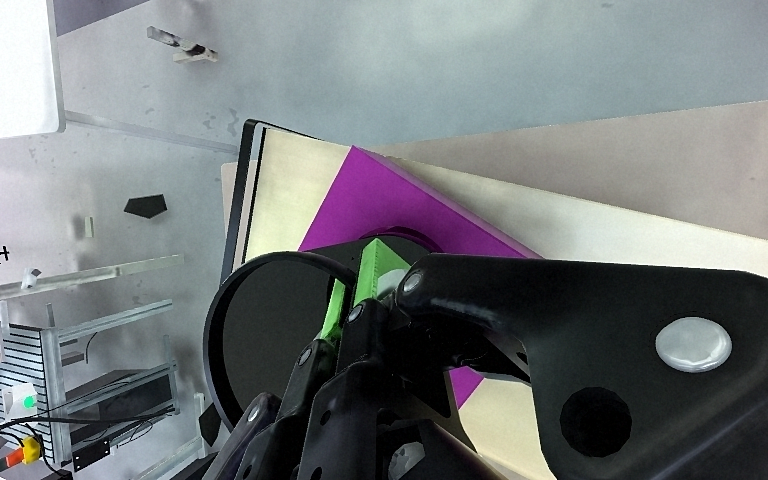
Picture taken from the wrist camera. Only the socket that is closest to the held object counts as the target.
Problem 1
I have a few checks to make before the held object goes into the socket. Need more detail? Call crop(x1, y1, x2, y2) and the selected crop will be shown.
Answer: crop(270, 140, 580, 450)
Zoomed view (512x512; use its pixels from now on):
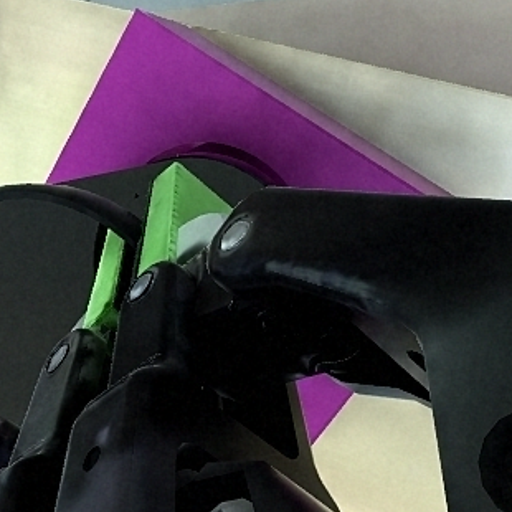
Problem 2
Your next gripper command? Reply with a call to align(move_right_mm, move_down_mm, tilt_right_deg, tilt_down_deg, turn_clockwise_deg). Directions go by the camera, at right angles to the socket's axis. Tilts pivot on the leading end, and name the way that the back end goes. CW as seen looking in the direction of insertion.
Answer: align(-6.2, -2.0, 0, 0, 0)
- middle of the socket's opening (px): [205, 248]
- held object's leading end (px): [204, 266]
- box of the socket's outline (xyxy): [112, 142, 312, 352]
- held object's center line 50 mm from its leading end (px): [139, 309]
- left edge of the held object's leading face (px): [103, 255]
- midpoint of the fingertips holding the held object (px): [179, 220]
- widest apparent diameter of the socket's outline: 215 px
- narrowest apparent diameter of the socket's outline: 194 px
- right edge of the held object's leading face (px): [319, 278]
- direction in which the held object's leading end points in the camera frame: [0.38, -0.08, 0.92]
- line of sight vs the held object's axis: 25 degrees
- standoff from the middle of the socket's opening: 17.7 mm
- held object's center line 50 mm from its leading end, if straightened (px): [138, 309]
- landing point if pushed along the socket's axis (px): [220, 255]
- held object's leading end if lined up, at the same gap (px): [187, 259]
